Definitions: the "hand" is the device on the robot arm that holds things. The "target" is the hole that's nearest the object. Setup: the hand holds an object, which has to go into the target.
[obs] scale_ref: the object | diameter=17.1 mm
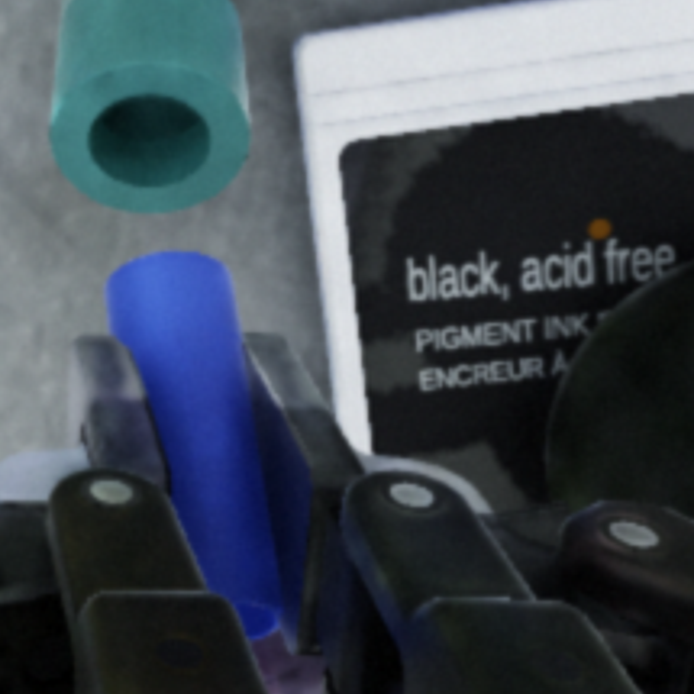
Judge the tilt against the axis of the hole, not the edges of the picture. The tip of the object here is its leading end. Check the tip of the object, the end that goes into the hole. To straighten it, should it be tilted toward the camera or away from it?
Away from it

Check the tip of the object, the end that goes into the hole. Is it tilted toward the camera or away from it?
Toward the camera

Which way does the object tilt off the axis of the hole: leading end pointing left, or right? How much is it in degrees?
Left, 6.6°

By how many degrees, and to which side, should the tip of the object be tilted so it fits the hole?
6.6° to the right

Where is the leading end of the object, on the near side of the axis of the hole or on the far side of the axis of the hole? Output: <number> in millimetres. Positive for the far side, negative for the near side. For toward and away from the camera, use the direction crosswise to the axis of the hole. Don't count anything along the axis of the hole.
1

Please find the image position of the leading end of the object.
[167, 285]

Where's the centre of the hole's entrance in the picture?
[148, 142]

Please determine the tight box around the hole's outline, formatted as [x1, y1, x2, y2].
[88, 94, 210, 187]

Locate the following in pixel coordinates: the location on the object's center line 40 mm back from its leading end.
[211, 580]

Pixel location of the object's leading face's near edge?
[169, 249]

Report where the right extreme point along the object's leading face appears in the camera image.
[232, 279]

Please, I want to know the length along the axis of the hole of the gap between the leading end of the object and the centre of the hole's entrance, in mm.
28 mm

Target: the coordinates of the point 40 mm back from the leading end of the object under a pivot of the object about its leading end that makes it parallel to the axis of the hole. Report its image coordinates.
[171, 547]
